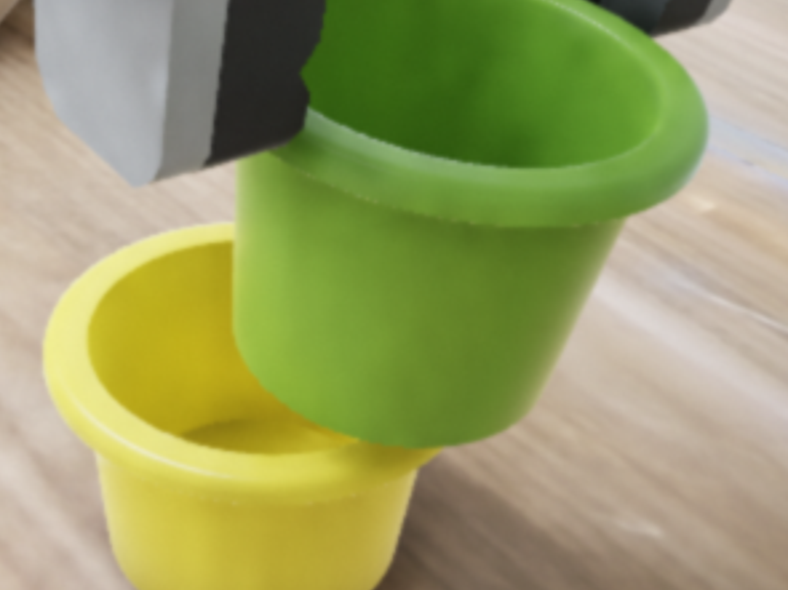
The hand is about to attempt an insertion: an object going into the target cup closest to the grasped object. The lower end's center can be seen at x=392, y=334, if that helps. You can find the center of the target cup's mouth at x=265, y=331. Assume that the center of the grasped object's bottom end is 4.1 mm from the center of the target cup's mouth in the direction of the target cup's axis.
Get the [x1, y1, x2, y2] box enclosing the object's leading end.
[231, 240, 549, 451]
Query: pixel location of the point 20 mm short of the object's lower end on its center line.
x=425, y=195
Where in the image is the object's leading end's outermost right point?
x=548, y=358
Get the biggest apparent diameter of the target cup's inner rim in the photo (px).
351
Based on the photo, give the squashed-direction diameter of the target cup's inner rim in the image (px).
214
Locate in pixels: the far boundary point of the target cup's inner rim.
x=282, y=238
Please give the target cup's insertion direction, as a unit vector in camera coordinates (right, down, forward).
[-0.09, 0.75, 0.66]
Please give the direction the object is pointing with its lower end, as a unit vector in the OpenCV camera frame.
[-0.14, 0.71, 0.69]
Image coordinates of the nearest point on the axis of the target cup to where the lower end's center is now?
x=267, y=305
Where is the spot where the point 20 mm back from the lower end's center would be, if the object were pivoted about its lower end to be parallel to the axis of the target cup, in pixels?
x=415, y=189
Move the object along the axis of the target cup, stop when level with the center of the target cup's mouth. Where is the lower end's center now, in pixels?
x=388, y=360
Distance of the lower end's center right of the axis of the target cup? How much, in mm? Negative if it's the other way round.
16
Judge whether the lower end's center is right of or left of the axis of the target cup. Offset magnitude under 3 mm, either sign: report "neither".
Right
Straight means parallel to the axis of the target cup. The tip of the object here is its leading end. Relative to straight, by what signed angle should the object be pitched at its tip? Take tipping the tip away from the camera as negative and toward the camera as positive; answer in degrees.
+2.5°
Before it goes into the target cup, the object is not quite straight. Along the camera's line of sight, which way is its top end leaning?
Toward the camera
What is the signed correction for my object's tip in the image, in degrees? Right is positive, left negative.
3.2°
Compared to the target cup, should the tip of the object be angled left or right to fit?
Right.
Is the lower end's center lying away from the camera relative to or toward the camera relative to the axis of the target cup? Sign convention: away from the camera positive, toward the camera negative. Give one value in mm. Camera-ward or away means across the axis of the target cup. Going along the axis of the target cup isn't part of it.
-3
